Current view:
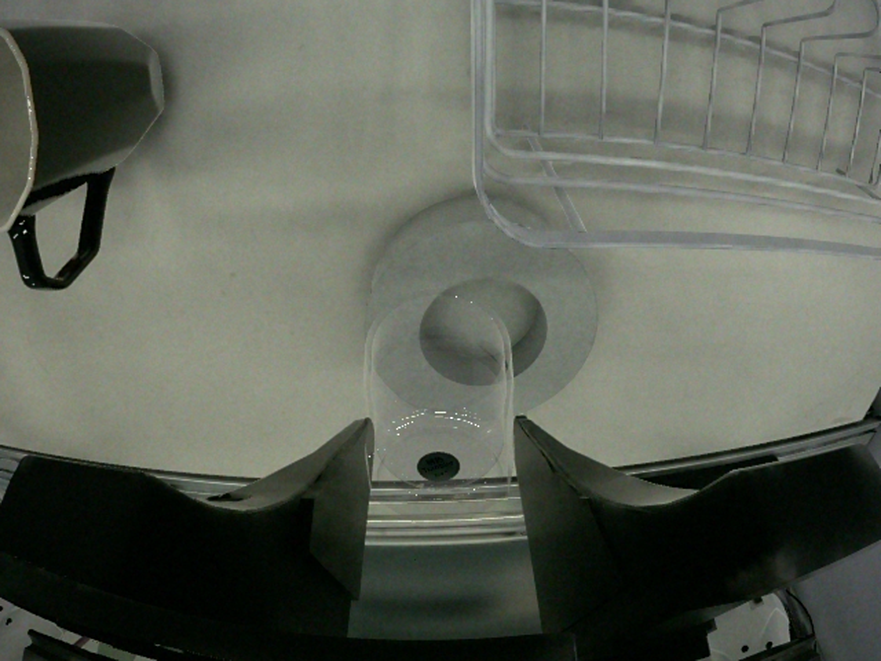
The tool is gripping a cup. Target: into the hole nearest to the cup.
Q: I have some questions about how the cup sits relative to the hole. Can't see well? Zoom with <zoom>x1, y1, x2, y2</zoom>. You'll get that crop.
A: <zoom>210, 100, 660, 550</zoom>
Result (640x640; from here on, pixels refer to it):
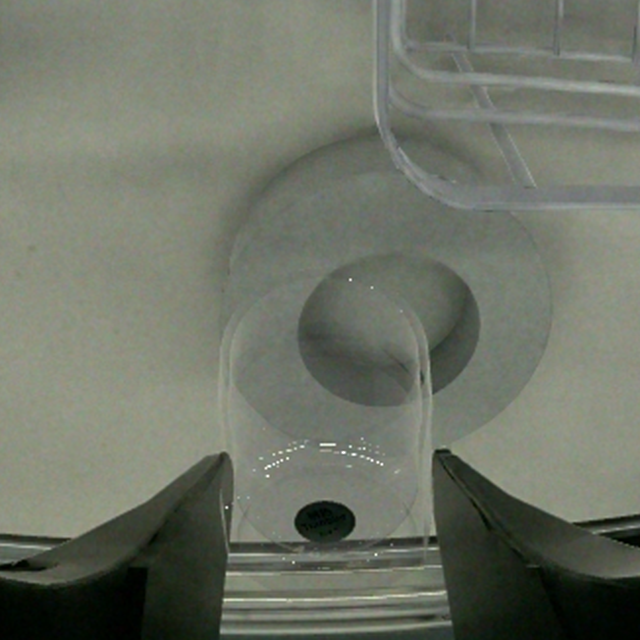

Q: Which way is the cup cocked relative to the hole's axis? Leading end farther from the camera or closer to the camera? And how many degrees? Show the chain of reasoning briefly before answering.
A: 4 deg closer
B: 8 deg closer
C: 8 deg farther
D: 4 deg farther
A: If it were straight, the cup would be seen about 36° from end-on
It's seen about 32° from end-on
Its tail end leans 36 - 32 = 4° closer to the camera, so its leading end points farther from the camera
Final answer: D

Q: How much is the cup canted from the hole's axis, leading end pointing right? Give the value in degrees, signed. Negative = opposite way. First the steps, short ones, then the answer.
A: Leading end at (324, 363)
50 mm back along its center line: (326, 473)
If it were straight, that would be at (328, 483)
The difference has a component of 1.0 px left
At about 4.12 px/mm, that's 1.0 / 4.12 = 0.2 mm
Its tail end leans asin(0.2 / 50) = 0° that way
Final answer: 0

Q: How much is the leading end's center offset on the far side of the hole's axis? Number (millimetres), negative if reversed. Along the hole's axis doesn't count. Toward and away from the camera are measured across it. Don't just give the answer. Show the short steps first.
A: Leading end at (324, 363), hole at (389, 335)
Gap along the axis ≈ 28.1 mm
Pushed straight in, it lands at (322, 315)
Its miss has a component of 27.6 px closer to the camera
Scale that way ≈ 2.44 px/mm
Offset = 27.6 / 2.44 = 11.3 mm
Final answer: -11.3
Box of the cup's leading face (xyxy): [220, 267, 427, 445]
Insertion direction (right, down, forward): [-0.03, -0.54, 0.84]
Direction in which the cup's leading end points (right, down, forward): [-0.01, -0.48, 0.88]
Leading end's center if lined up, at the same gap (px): (399, 384)
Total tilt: 4 deg
